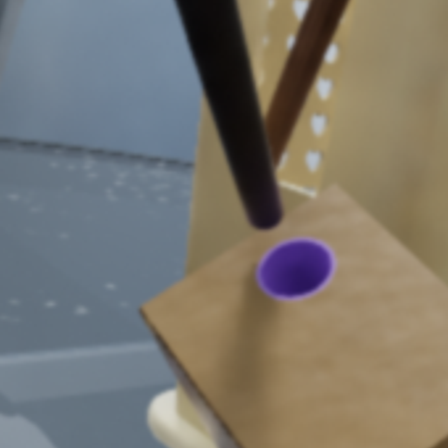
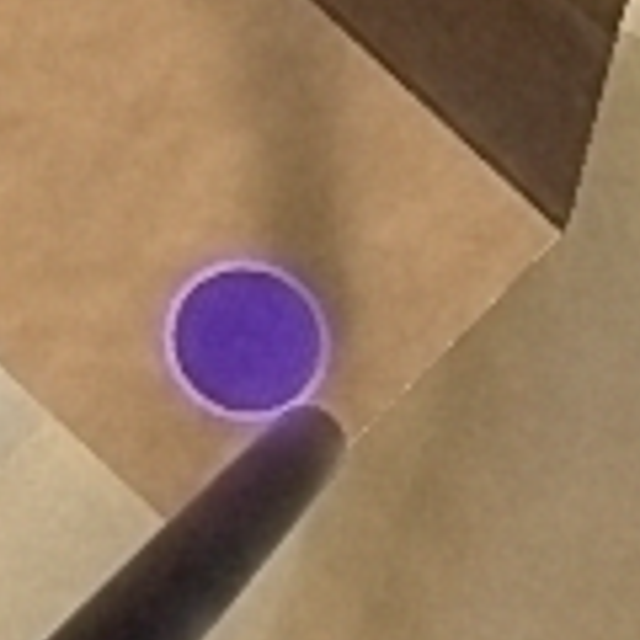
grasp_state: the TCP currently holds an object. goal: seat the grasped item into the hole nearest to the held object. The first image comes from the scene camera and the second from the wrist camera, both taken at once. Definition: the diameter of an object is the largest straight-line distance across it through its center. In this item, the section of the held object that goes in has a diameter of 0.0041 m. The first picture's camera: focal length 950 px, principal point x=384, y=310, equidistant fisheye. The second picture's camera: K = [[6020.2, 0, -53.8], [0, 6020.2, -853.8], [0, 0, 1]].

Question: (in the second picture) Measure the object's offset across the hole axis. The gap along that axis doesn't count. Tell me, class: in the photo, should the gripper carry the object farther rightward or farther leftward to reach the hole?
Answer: It should carry it farther leftward.

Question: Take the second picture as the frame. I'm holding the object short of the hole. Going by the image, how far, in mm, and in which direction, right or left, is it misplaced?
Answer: 4.3 mm, right

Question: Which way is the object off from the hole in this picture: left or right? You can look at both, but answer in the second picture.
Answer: right

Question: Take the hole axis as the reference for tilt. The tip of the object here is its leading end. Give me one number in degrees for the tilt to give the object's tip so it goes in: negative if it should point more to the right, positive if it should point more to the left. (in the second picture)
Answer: +7°

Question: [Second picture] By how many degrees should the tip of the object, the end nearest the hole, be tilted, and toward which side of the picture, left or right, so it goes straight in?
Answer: 7° to the left

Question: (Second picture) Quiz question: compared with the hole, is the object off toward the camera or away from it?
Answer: Away from it

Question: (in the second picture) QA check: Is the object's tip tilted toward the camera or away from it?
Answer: The tip is tilted 4° away from the camera.
